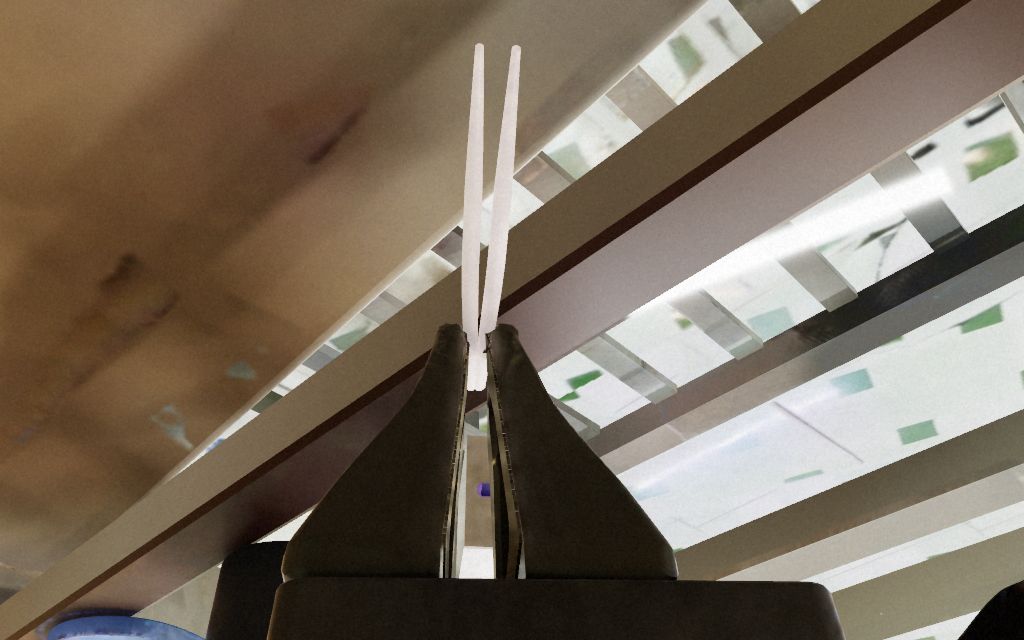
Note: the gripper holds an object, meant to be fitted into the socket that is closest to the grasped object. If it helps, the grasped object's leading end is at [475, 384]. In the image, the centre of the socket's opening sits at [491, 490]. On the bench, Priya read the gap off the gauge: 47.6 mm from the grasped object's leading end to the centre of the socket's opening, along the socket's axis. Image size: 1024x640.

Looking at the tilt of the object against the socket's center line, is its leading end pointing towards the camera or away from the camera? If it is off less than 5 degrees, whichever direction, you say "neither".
Away
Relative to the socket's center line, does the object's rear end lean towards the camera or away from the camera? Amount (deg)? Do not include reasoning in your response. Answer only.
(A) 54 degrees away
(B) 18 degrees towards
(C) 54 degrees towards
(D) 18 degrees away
B
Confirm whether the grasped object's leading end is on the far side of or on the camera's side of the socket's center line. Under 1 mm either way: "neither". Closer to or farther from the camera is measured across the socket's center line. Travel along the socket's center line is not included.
Camera's side
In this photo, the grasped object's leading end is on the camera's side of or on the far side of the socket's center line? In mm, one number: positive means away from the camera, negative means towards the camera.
-1.4
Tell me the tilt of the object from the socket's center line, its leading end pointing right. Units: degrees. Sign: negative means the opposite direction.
+1
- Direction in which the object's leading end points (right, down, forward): [-0.06, 0.41, 0.91]
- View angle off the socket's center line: 31 degrees
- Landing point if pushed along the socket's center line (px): [460, 489]
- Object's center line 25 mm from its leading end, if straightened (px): [484, 313]
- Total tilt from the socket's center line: 18 degrees
